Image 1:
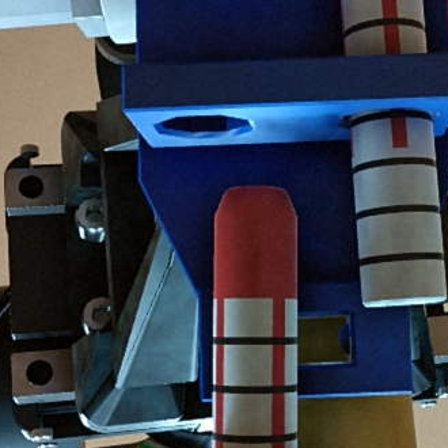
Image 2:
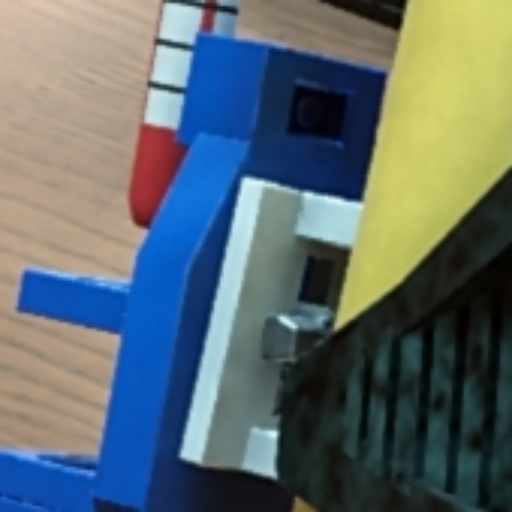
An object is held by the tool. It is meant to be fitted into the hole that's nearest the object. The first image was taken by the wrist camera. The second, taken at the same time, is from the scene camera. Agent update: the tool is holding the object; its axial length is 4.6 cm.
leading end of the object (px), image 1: [256, 189]
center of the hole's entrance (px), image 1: [205, 126]
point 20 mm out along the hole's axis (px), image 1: [213, 309]
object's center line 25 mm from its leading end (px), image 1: [254, 421]
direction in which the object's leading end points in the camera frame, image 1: [0.00, -1.00, 0.09]
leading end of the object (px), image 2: [161, 230]
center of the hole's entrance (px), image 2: [116, 285]
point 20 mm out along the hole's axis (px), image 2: [150, 114]
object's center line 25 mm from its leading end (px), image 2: [198, 16]
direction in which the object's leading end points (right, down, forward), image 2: [-0.18, 0.98, 0.07]
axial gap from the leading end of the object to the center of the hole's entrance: 7.2 mm
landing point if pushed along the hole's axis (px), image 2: [149, 290]
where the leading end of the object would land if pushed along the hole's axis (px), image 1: [253, 125]
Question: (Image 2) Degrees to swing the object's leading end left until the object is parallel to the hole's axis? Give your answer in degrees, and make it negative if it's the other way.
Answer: 1.4
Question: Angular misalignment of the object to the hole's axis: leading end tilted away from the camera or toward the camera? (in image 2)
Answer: away
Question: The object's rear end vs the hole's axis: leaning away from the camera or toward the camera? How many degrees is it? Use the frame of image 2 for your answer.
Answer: toward, 2.9 degrees
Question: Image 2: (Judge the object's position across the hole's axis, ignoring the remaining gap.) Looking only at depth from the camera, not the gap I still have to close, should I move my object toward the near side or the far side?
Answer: Toward the near side.
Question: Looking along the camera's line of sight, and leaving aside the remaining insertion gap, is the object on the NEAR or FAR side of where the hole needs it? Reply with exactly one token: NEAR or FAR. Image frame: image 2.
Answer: FAR
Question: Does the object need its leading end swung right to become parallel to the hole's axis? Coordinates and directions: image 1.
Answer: no
